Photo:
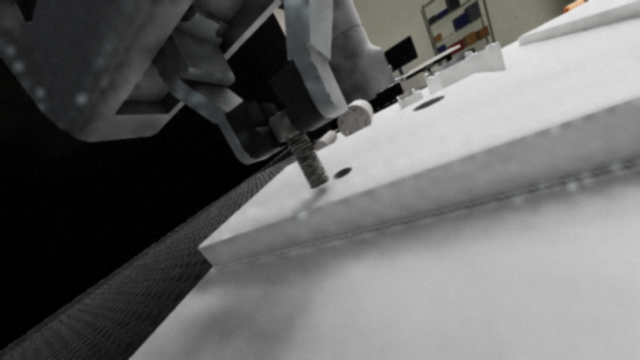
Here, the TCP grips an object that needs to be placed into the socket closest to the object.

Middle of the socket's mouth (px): (341, 173)
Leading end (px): (320, 184)
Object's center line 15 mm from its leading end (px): (301, 148)
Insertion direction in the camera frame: [0.49, 0.83, 0.27]
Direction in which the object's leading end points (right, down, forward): [0.46, 0.88, 0.12]
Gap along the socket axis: 2.4 mm
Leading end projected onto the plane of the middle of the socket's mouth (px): (323, 189)
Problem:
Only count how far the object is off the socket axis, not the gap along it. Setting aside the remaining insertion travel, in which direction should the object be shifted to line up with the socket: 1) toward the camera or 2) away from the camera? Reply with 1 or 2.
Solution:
2
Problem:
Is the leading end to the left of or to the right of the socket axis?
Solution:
Left
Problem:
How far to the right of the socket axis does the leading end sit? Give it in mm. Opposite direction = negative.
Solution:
-9.3
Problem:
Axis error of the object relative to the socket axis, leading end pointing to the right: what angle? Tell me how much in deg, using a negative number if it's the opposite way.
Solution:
-2
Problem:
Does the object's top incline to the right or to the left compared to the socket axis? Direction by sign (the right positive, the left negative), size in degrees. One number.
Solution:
2
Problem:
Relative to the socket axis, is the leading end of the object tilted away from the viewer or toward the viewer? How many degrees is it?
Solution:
Toward, 9 deg
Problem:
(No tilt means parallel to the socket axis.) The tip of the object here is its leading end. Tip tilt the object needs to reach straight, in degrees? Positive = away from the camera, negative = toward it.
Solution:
+9°
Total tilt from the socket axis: 9 deg
